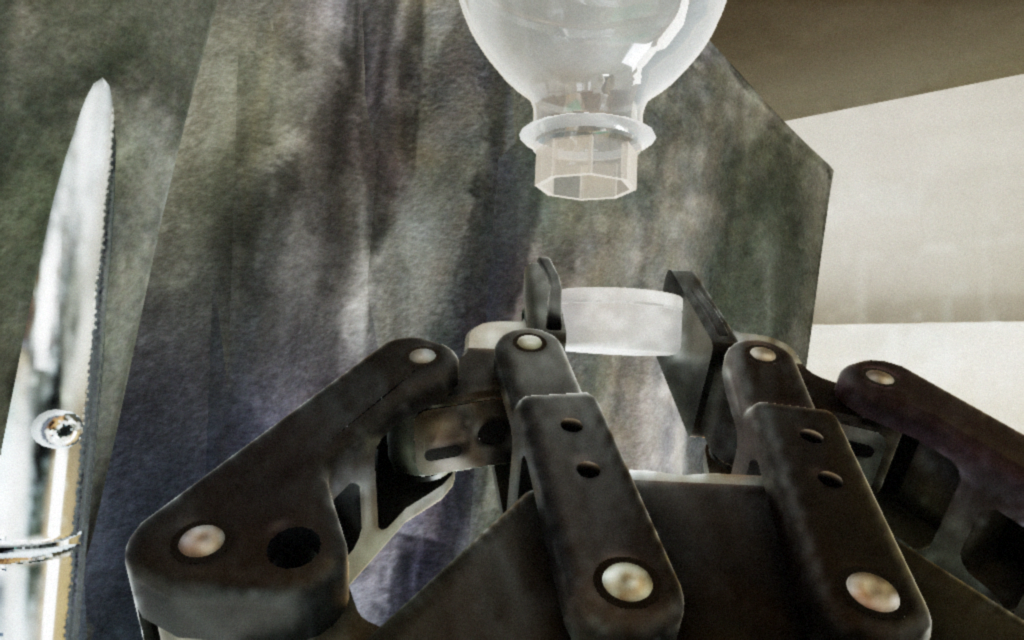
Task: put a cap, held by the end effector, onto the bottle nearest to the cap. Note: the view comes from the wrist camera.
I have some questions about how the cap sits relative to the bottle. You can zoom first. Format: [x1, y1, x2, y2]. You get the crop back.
[400, 30, 740, 370]
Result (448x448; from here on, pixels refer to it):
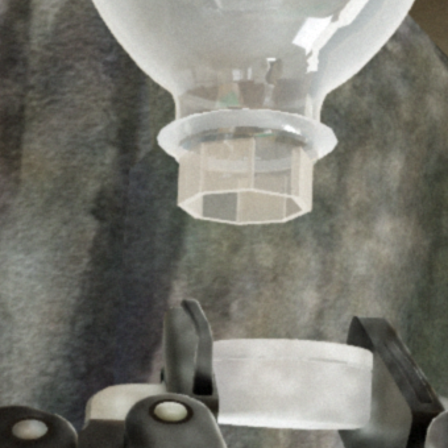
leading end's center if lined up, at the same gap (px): (239, 353)
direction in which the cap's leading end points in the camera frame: [0.06, -0.99, 0.09]
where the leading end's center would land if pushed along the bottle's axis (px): (289, 199)
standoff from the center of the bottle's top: 25.7 mm

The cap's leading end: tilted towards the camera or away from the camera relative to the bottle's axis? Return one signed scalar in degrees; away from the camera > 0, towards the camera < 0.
0
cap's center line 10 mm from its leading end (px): (281, 410)
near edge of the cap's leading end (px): (287, 338)

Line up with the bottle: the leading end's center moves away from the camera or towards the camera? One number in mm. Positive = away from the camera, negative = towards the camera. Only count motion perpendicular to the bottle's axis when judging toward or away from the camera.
5.7

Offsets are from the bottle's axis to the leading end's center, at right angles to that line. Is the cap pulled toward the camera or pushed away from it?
pulled
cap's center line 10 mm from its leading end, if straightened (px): (282, 410)
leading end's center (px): (284, 350)
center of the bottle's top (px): (244, 208)
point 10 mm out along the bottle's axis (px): (242, 264)
